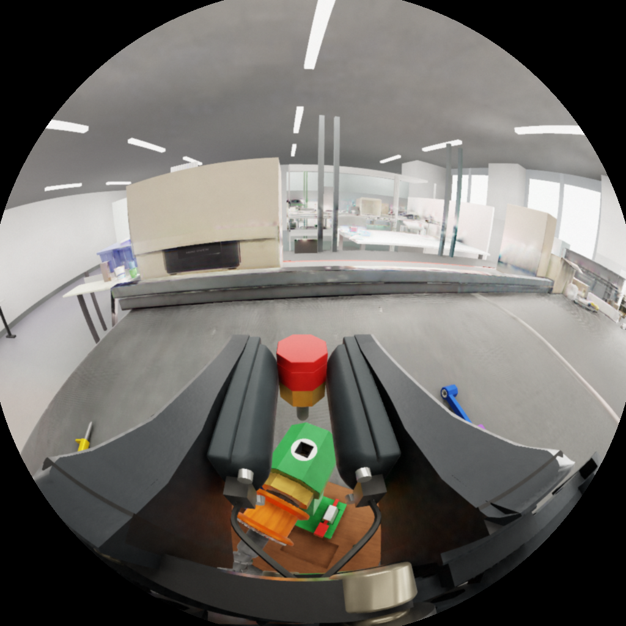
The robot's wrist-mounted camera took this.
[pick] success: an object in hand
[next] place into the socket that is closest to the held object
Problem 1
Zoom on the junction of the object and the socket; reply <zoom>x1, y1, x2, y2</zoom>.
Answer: <zoom>240, 350, 360, 470</zoom>
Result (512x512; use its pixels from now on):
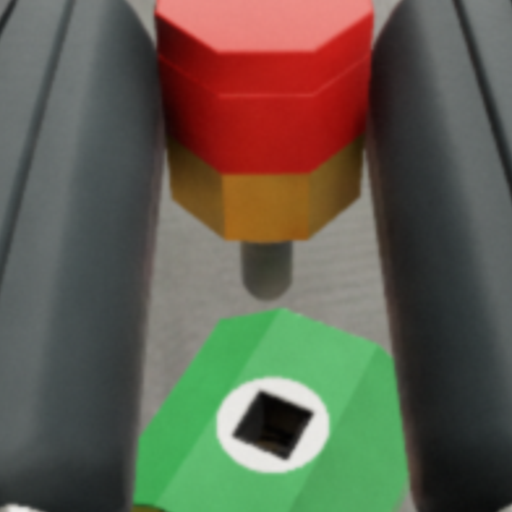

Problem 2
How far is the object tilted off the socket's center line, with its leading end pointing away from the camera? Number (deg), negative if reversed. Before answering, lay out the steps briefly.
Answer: If it were straight, the object would be seen about 35° from end-on
It's seen about 37° from end-on
Its tail end leans 37 - 35 = 2° away from the camera, so its leading end points towards the camera
=> -2

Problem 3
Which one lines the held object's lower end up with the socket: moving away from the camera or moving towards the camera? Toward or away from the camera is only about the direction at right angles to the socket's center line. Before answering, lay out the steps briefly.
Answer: Leading end at (267, 289), socket at (273, 423)
Gap along the axis ≈ 24.6 mm
Pushed straight in, it lands at (272, 403)
Its miss has a component of 20.9 px away from the camera
Scale that way ≈ 7.19 px/mm
Offset = 20.9 / 7.19 = 2.9 mm
=> Towards
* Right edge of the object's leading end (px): (290, 288)
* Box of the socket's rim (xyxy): [233, 391, 311, 457]
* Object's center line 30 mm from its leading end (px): (264, 58)
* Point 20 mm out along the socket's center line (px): (269, 337)
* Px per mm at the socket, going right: 8.7
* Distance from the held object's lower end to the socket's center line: 2.9 mm
